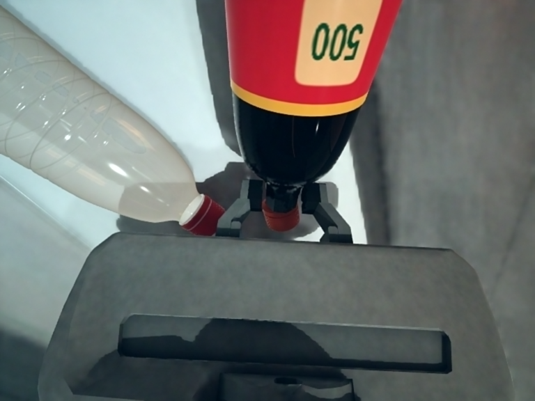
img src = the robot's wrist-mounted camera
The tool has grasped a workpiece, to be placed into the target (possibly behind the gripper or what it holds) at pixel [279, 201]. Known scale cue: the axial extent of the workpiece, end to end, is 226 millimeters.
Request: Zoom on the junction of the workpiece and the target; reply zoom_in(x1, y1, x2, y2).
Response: zoom_in(150, 70, 330, 250)
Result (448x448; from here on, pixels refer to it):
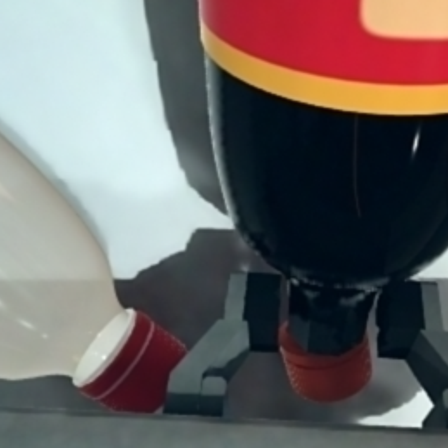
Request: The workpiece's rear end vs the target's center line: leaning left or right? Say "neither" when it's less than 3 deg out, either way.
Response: right
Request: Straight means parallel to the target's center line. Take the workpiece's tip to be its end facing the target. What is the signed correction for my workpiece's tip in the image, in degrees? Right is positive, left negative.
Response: 13°
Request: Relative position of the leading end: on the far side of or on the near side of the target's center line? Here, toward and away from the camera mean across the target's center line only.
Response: near side
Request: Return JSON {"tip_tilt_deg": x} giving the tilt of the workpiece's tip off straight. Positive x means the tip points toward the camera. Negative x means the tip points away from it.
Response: {"tip_tilt_deg": -16}
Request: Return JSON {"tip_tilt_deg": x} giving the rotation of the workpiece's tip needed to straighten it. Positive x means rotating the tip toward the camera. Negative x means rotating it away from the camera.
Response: {"tip_tilt_deg": 16}
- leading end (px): [326, 326]
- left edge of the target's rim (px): [284, 335]
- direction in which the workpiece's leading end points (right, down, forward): [-0.05, 0.67, 0.74]
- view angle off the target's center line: 57 deg
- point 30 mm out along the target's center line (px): [304, 247]
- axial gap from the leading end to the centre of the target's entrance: 6.2 mm
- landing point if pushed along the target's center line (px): [329, 342]
